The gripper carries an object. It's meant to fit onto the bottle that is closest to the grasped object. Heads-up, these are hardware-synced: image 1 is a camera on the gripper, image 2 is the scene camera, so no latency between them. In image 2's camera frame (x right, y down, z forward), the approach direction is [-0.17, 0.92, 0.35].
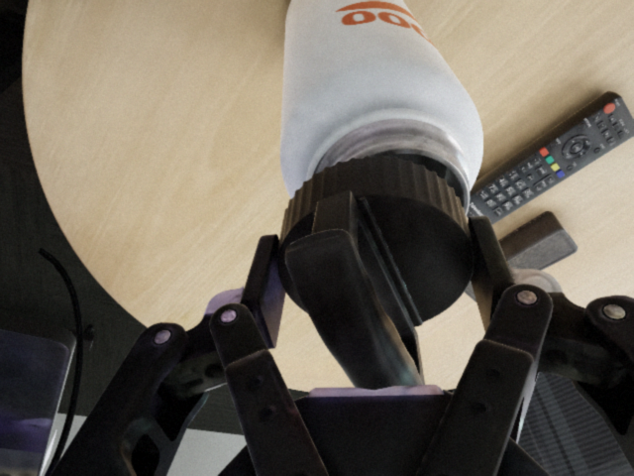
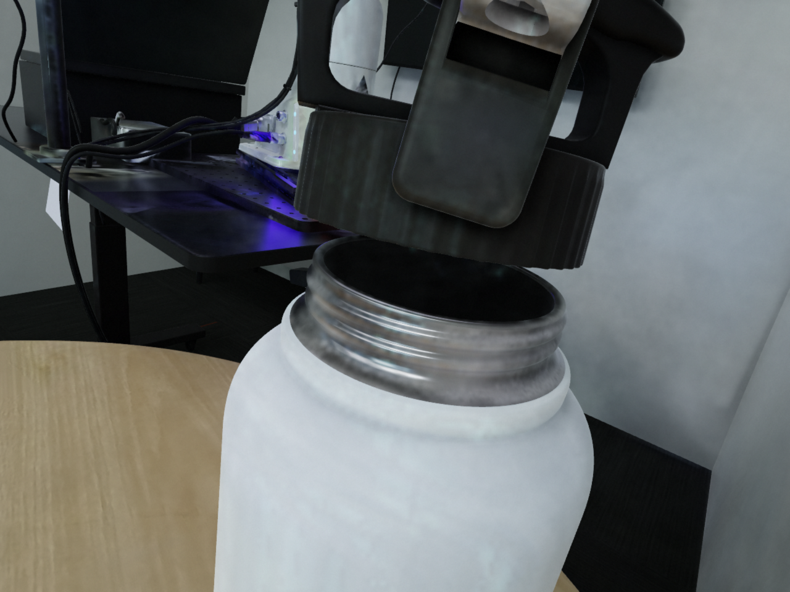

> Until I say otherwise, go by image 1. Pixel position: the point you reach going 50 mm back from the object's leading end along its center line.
(377, 343)
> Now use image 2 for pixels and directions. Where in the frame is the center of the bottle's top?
(439, 270)
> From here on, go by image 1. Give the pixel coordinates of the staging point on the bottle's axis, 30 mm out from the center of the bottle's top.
(410, 269)
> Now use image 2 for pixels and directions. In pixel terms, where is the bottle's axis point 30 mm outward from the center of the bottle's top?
(468, 134)
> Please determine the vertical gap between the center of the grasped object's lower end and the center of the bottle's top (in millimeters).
6.3 mm
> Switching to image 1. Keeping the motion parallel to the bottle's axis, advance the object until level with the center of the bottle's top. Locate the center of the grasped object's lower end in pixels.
(369, 222)
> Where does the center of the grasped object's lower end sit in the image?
(372, 233)
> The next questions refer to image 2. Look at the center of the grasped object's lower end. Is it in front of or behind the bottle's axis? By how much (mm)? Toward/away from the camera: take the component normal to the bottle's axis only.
behind, 9.9 mm
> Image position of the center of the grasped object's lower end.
(436, 232)
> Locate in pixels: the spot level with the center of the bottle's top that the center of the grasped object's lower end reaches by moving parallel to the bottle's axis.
(431, 256)
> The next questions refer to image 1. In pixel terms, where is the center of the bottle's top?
(395, 214)
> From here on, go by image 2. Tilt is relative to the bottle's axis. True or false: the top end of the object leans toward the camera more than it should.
False
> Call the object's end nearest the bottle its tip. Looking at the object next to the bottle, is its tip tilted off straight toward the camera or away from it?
Its tip is tilted off toward the camera.
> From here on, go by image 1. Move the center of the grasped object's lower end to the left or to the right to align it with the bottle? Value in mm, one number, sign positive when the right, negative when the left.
10.2
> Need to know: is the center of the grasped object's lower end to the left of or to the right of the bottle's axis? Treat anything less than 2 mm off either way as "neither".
left
